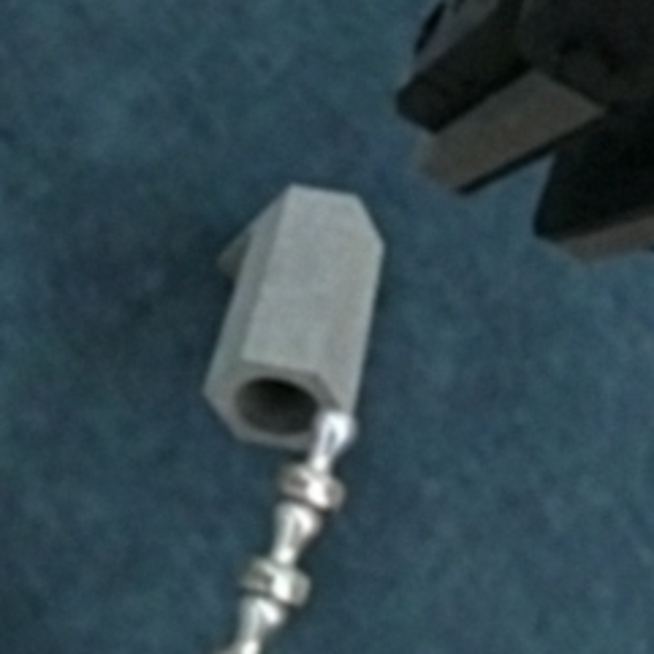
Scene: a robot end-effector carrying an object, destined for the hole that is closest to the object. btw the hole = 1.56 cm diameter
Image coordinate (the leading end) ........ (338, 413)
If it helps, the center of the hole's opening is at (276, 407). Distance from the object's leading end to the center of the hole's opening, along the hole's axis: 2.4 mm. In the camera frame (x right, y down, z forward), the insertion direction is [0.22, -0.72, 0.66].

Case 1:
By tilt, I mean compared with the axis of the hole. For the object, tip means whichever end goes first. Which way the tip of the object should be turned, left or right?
It should be turned to the left.

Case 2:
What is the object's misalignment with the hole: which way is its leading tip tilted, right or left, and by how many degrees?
Right, 9 degrees

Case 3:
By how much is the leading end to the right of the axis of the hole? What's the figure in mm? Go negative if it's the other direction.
10.4

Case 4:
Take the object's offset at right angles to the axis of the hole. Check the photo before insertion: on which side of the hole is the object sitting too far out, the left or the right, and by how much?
The right, 10.4 mm

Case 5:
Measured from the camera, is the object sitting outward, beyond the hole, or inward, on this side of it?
Inward

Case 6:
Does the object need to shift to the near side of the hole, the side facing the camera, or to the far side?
far

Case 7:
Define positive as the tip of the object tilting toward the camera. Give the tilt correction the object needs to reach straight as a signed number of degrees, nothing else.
-26
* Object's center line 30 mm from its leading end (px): (272, 582)
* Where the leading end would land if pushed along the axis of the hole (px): (340, 402)
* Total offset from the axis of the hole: 11.7 mm
